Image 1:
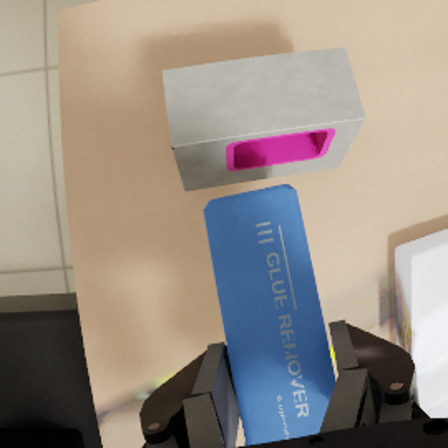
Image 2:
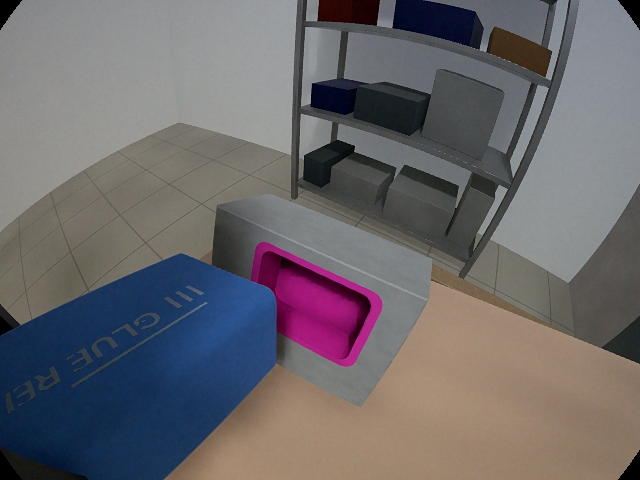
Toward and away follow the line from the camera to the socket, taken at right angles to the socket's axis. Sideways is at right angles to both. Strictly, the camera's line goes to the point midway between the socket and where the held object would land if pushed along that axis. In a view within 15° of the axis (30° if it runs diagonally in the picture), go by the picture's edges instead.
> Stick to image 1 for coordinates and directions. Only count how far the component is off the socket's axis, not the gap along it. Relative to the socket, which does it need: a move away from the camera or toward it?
away
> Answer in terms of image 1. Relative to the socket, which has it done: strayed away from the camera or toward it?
toward
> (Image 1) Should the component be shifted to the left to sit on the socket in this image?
No
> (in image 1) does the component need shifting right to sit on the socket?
yes
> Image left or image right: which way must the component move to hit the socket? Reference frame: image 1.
Image right
